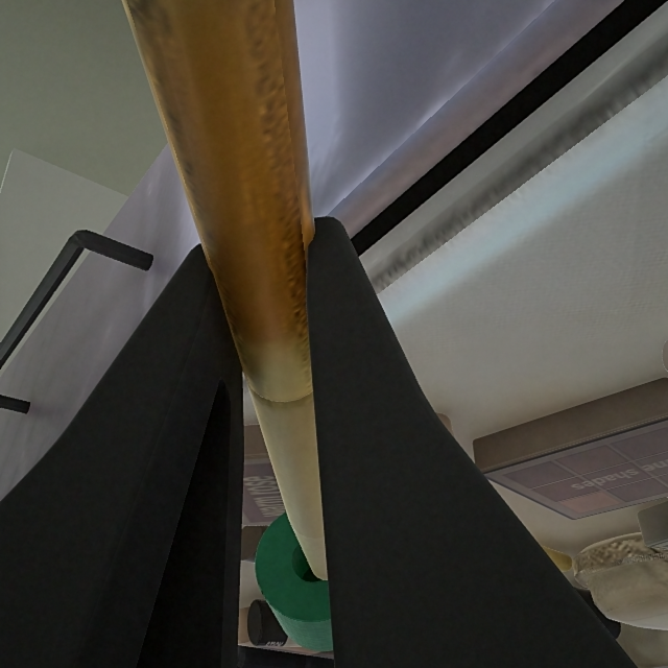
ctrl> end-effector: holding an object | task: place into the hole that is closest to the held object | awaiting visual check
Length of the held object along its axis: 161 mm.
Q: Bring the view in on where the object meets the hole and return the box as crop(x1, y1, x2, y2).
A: crop(260, 450, 450, 640)
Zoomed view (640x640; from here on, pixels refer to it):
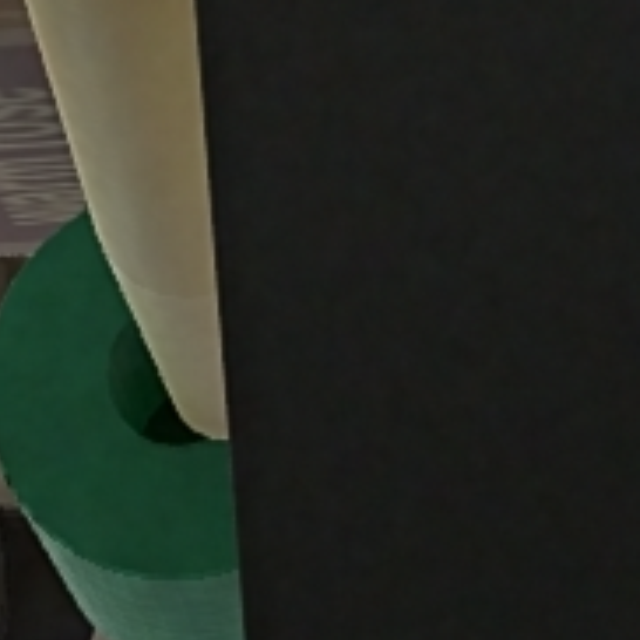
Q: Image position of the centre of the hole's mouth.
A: (176, 371)
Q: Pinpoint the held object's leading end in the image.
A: (226, 389)
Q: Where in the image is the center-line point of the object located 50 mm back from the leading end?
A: (142, 60)
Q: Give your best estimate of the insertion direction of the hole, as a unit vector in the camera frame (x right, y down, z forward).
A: [0.05, 0.54, 0.84]
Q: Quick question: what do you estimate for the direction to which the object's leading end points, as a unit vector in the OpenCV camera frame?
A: [0.07, 0.59, 0.81]
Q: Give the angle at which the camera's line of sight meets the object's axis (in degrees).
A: 18°
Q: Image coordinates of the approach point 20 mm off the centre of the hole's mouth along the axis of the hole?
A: (154, 290)
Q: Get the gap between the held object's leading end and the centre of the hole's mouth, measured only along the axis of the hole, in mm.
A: 18.2 mm
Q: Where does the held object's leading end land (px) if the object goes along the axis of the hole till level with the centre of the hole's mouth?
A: (241, 455)
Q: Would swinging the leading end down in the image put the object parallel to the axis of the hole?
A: no
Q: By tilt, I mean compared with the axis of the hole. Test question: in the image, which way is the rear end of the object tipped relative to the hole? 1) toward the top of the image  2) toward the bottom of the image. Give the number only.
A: 1
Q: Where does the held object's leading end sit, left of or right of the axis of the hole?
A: right
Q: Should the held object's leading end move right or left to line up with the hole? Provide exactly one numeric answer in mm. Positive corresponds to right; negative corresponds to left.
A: -4.8
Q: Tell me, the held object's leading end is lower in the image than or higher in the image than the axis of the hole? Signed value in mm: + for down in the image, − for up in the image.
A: +6.1
